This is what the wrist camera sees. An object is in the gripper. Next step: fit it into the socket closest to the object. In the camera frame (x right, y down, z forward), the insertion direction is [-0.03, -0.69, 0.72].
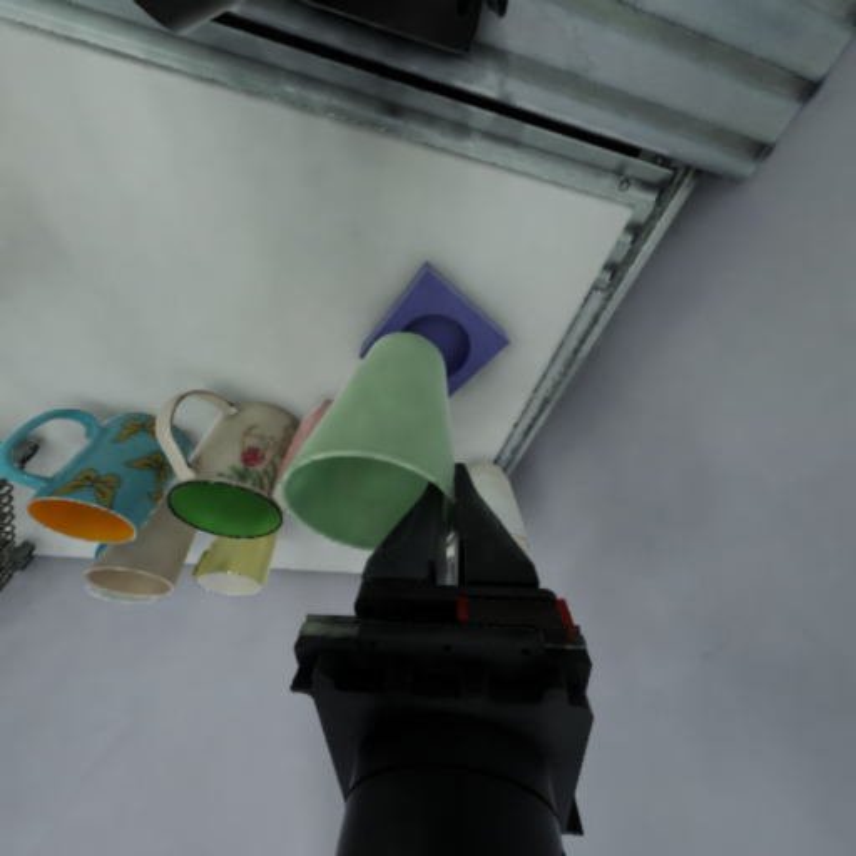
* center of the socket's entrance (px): (433, 350)
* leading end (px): (406, 367)
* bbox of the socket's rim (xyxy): [396, 314, 470, 380]
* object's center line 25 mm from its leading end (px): (401, 386)
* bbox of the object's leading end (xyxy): [368, 331, 445, 397]
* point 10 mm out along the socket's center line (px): (433, 356)
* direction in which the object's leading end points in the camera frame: [0.10, -0.69, 0.72]
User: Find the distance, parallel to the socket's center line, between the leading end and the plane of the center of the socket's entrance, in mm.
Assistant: Can't tell exactly at this size: probably 18 to 49 mm. A closer look would help.
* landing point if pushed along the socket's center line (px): (407, 338)
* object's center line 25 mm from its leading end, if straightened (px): (406, 386)
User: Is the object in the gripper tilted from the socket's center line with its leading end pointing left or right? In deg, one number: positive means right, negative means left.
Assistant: 7
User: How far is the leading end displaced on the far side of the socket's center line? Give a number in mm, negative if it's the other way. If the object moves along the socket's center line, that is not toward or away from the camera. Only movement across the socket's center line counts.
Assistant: -12
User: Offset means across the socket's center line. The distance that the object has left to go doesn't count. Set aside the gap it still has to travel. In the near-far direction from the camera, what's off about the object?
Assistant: It's too near the camera.
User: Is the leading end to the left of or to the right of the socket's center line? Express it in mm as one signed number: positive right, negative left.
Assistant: -23
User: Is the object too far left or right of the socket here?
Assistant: left
